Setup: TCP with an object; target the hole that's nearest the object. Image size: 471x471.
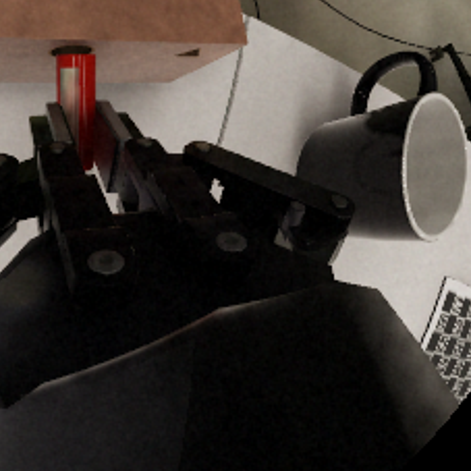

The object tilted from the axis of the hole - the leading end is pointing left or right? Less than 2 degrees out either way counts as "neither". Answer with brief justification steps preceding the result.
Leading end at (75, 54)
30 mm back along its center line: (76, 129)
If it were straight, that would be at (79, 129)
The difference has a component of 3.7 px left
At about 2.54 px/mm, that's 3.7 / 2.54 = 1.5 mm
Its tail end leans asin(1.5 / 30) = 3° that way, so its leading end points right
Final answer: Right
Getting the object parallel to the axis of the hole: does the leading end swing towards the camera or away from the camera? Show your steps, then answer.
If it were straight, the object would be seen about 74° from end-on
It's seen about 89° from end-on
Its tail end leans 89 - 74 = 15° away from the camera, so its leading end points towards the camera
Final answer: Away
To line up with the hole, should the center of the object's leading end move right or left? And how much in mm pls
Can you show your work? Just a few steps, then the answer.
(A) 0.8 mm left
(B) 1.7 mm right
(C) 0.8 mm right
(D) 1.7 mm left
Leading end at (75, 54), hole at (71, 51)
Gap along the axis ≈ 4.3 mm
Pushed straight in, it lands at (74, 44)
Its miss has a component of 4.1 px right
Scale that way ≈ 2.4 px/mm
Offset = 4.1 / 2.4 = 1.7 mm
Final answer: D
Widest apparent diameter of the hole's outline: 42 px
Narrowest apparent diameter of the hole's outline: 12 px
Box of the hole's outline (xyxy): [50, 45, 92, 57]
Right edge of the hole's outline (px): (92, 50)
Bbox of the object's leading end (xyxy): [55, 54, 95, 55]
